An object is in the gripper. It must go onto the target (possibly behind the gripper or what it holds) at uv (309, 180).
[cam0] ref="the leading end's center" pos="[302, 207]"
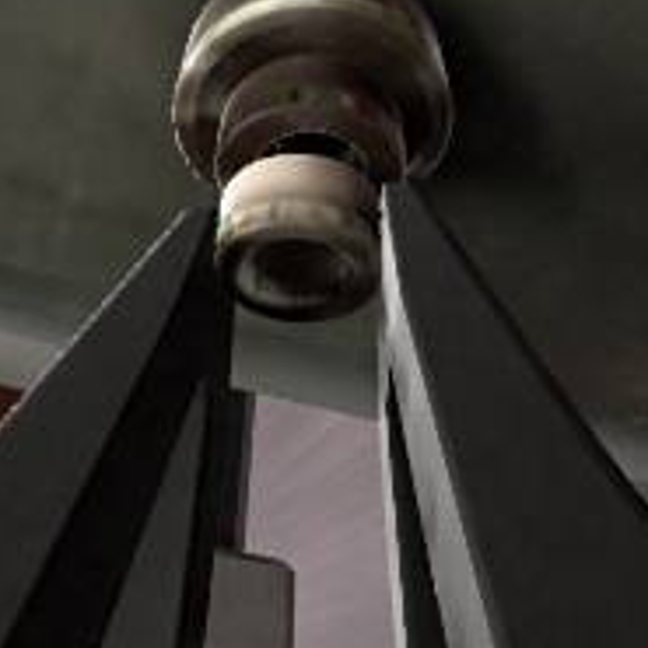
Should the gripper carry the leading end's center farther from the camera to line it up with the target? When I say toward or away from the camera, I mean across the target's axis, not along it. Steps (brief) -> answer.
Leading end at [302, 207], target at [309, 180]
Gap along the axis ≈ 0.9 mm
Pushed straight on, it lands at [302, 200]
Its miss has a component of 20.4 px farther from the camera
Scale that way ≈ 6.96 px/mm
Offset = 20.4 / 6.96 = 2.9 mm
Answer: no

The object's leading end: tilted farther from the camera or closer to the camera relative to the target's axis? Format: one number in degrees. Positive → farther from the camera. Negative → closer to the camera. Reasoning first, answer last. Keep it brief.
Leading end at [302, 207]
10 mm back along its center line: [298, 289]
If it were straight, that would be at [299, 289]
The difference has a component of 0.3 px closer to the camera
At about 6.56 px/mm, that's 0.3 / 6.56 = 0.0 mm
Its tail end leans asin(0.0 / 10) = 0° that way
Answer: 0

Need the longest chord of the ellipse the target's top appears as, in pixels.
194

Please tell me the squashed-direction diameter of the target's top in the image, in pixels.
136

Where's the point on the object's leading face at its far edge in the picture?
[301, 257]

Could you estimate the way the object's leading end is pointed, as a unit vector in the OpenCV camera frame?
[0.07, -0.70, 0.71]
